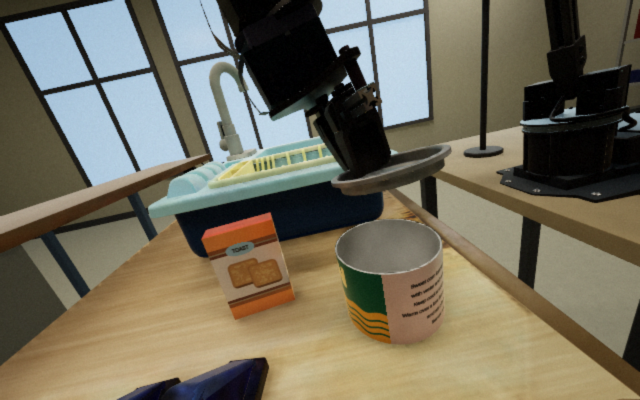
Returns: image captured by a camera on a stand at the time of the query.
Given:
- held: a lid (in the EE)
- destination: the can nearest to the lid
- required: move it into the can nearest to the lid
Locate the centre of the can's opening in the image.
(385, 241)
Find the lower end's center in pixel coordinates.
(389, 177)
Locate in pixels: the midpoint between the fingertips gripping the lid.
(369, 173)
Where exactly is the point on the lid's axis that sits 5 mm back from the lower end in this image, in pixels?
(387, 169)
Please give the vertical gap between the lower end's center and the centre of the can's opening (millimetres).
39.9
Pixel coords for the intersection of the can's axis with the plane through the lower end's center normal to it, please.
(377, 181)
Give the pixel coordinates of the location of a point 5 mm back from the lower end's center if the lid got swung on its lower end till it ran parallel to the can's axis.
(389, 169)
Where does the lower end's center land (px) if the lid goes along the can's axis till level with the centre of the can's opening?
(396, 237)
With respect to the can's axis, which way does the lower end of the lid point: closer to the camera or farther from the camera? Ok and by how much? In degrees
6° closer
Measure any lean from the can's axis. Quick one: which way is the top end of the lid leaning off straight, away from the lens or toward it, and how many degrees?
Away from the lens, 6°
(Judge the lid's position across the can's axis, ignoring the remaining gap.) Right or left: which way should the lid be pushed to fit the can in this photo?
It should be pushed to the left.
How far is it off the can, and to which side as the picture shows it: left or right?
7.2 mm to the right
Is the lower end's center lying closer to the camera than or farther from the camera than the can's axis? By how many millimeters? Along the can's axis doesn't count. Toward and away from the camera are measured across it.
4.1 mm farther
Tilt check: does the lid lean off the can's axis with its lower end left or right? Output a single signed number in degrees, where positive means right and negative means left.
8
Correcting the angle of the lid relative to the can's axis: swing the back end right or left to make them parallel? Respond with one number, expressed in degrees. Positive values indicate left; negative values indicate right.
-8
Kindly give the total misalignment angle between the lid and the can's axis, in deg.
10
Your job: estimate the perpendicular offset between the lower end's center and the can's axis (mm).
8.3
